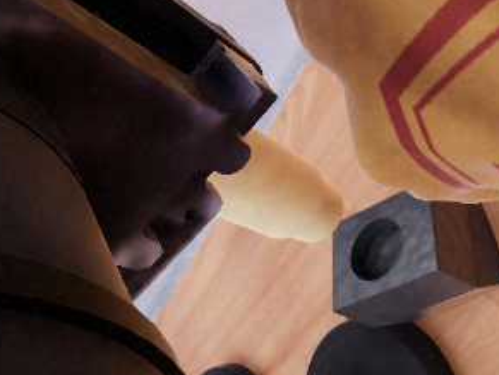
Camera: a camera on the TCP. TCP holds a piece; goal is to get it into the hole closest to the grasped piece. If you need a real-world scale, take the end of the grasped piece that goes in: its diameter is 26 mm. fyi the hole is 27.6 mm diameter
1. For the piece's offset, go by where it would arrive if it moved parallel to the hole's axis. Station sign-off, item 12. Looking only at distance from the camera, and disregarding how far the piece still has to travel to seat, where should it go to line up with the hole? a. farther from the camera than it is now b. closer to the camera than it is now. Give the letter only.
b
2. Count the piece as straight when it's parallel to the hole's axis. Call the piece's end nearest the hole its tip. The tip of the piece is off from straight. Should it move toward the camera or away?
toward
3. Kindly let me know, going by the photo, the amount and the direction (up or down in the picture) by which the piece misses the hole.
Up, 2 mm
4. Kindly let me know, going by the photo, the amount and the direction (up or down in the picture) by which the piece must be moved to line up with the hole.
Down, 2 mm
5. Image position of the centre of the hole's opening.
[375, 249]
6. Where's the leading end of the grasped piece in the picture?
[316, 211]
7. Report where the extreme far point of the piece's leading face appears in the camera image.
[293, 200]
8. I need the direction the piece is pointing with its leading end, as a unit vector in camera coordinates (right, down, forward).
[0.61, 0.45, 0.66]
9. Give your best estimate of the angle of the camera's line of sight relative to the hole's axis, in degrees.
46 degrees
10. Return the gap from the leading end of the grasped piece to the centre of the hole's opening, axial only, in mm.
32 mm
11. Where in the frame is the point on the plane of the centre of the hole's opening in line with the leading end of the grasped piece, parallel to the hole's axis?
[369, 239]
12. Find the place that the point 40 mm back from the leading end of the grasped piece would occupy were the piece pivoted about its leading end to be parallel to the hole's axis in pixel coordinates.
[239, 171]
